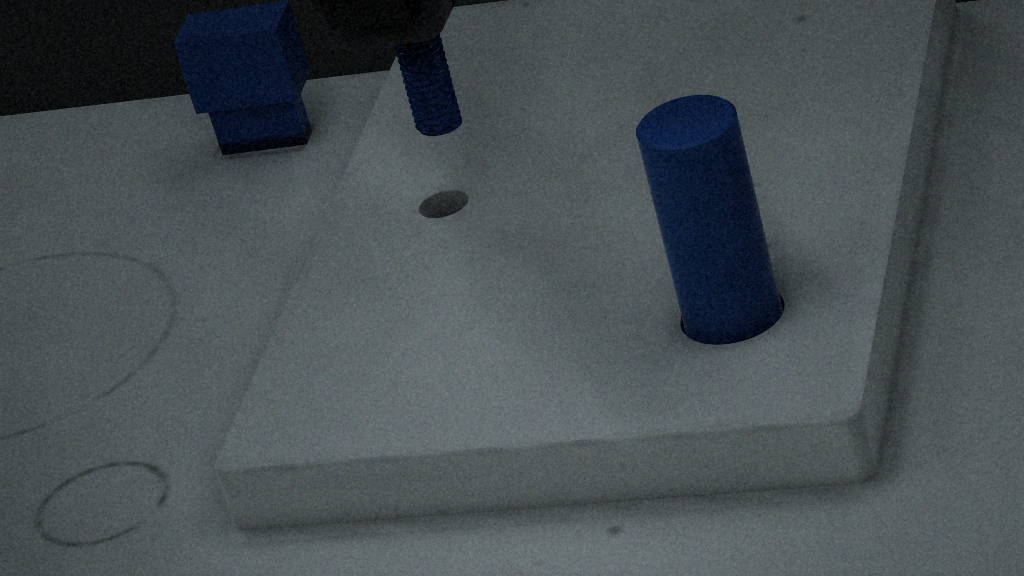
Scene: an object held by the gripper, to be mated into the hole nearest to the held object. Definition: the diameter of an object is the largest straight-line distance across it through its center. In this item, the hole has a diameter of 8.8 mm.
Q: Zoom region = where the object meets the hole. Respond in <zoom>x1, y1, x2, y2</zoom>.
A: <zoom>260, 0, 600, 340</zoom>
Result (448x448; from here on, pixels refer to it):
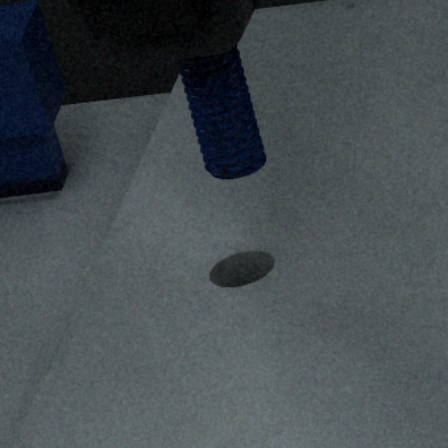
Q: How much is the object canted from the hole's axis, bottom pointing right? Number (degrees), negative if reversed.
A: -1
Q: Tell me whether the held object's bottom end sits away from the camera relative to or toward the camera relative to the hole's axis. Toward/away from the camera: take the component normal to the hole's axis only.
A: toward
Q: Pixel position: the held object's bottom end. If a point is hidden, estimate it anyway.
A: [236, 164]
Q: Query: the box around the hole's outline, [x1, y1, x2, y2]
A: [209, 250, 273, 286]
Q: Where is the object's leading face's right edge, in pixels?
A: [266, 156]
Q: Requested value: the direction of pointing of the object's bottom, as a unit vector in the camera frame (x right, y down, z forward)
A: [0.23, 0.83, 0.51]
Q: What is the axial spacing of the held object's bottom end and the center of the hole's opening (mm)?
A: 18.5 mm
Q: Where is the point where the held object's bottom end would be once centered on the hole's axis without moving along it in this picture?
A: [207, 150]
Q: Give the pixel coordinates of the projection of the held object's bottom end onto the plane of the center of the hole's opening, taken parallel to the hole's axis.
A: [271, 283]
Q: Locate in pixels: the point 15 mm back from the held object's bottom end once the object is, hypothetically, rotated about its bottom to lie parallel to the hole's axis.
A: [207, 65]
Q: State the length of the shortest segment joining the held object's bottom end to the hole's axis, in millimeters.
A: 7.1 mm
